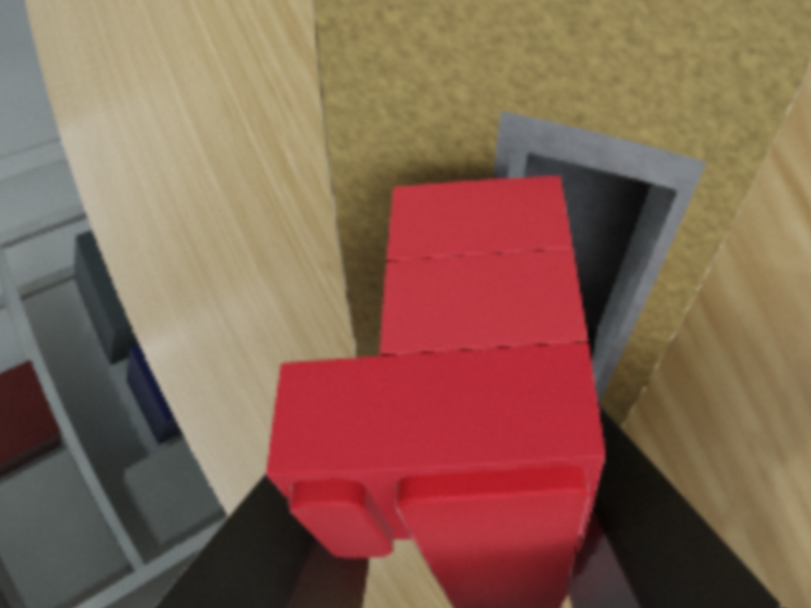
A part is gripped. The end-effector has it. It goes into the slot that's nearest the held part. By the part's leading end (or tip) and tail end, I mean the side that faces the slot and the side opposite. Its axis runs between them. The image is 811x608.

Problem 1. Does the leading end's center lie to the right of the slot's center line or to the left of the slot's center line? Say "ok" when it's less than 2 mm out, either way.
left
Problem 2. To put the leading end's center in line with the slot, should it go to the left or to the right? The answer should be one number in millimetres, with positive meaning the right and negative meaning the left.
7.8
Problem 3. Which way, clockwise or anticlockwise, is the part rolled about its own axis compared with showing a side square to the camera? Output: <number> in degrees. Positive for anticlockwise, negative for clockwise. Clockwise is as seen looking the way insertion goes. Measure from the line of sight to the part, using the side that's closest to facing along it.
1
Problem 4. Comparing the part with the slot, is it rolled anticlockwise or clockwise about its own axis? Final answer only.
anticlockwise
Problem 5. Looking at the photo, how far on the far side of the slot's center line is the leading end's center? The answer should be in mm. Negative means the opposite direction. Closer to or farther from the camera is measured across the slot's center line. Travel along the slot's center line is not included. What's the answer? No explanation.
-2.8
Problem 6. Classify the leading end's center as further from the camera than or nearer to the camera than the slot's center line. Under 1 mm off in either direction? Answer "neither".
nearer
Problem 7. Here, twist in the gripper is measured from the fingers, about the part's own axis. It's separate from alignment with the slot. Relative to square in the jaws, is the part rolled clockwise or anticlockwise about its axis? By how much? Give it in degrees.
anticlockwise, 4°
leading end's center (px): (489, 328)
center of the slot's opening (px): (556, 312)
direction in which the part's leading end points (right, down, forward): [-0.07, -0.83, 0.55]
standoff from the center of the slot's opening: 7.4 mm
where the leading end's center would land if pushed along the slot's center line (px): (502, 284)
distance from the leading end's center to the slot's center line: 8.2 mm
